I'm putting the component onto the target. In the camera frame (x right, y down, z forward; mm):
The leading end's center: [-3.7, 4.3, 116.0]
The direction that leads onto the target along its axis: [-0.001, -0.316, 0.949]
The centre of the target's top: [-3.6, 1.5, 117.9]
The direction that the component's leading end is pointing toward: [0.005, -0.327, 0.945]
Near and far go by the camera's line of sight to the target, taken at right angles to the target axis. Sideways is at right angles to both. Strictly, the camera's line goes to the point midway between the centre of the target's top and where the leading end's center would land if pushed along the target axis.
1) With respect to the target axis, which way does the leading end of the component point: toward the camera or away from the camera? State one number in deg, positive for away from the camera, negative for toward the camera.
-1
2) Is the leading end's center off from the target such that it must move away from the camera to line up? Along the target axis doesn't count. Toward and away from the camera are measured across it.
no
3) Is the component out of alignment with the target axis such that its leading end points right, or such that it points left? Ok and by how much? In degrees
0 degrees
